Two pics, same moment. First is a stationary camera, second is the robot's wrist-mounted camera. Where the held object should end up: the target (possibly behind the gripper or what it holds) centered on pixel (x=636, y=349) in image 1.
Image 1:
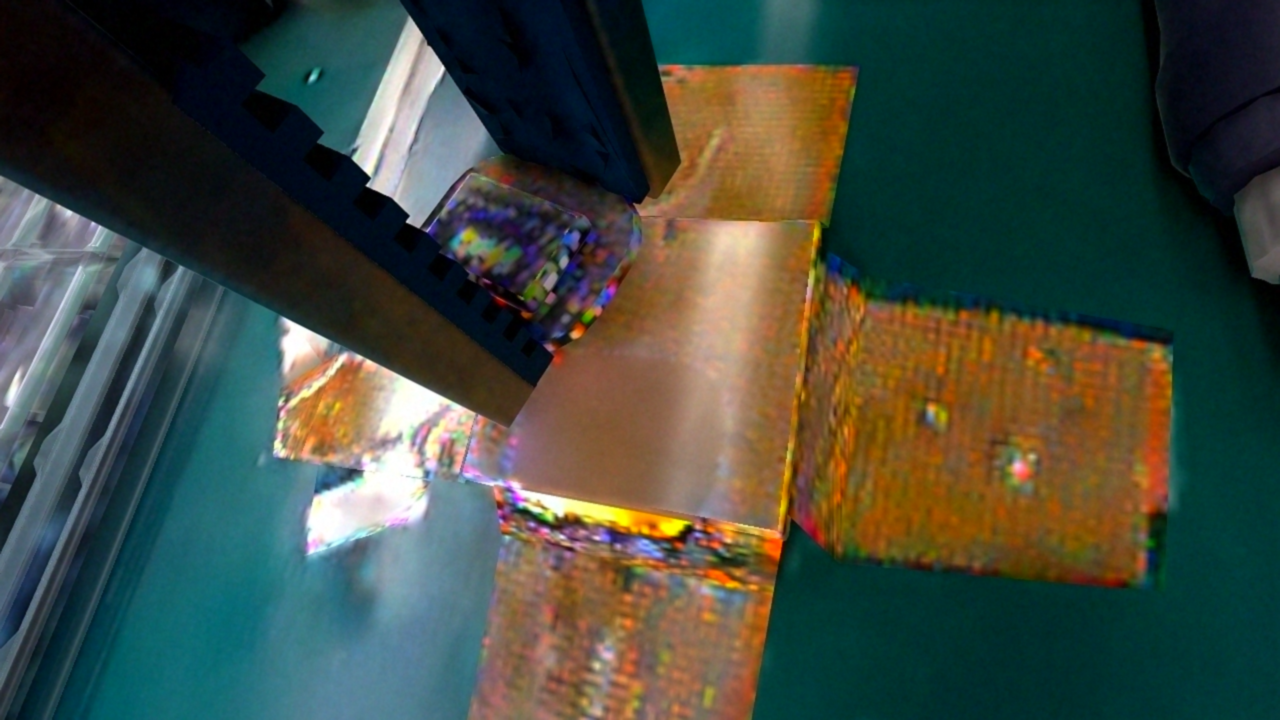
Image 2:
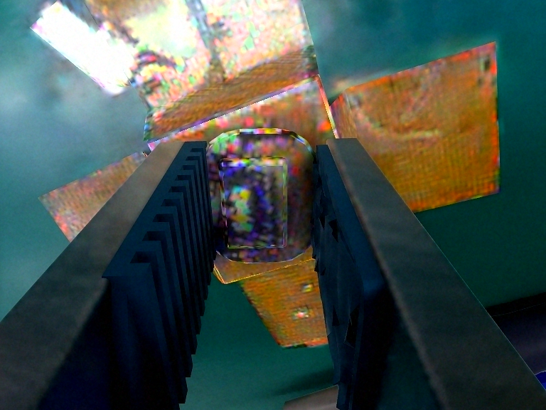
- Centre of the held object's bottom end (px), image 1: (520, 247)
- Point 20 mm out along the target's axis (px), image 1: (587, 290)
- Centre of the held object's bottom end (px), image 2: (260, 200)
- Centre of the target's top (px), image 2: (264, 195)
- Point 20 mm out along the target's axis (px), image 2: (258, 237)
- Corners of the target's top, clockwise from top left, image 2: (141, 140), (320, 72), (374, 245), (223, 287)
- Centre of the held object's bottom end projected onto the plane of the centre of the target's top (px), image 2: (266, 160)
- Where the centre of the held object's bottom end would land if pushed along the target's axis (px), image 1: (585, 318)

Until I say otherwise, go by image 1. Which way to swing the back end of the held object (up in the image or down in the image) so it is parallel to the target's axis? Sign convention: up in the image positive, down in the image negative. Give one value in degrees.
-3.5

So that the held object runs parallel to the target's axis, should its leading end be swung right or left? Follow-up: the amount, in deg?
Right, 0.2°

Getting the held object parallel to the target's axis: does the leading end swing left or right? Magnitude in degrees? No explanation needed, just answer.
Right, 0.2°

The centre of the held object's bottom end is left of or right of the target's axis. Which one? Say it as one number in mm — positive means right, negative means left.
-8.0

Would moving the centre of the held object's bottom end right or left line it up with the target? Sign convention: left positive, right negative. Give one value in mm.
-8.0

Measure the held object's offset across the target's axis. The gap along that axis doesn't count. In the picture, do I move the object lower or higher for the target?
Move it lower in the picture.
